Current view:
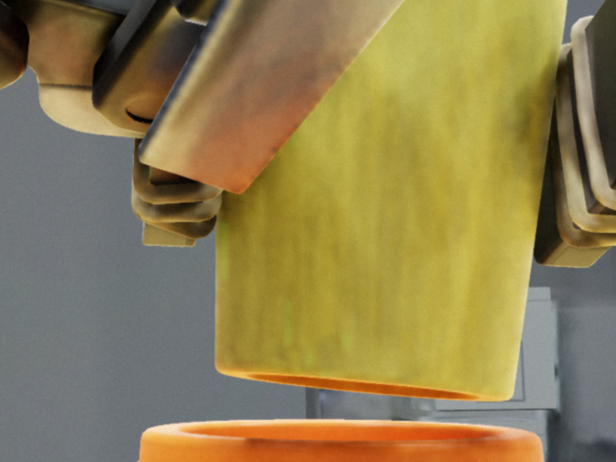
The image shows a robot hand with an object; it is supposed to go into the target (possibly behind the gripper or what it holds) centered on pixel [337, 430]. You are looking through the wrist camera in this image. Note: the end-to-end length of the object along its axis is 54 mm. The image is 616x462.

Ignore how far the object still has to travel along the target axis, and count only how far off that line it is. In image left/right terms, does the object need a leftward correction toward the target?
Yes
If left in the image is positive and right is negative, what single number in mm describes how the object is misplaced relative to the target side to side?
-3.0 mm
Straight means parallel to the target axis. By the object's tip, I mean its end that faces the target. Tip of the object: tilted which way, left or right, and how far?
6° to the left
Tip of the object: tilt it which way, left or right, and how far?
6° to the right
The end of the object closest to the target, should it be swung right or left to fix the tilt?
It should be swung right.
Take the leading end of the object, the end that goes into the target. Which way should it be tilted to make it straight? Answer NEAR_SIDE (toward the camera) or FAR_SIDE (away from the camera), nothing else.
FAR_SIDE
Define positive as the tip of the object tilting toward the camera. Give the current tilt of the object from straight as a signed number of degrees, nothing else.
4
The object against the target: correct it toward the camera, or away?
away
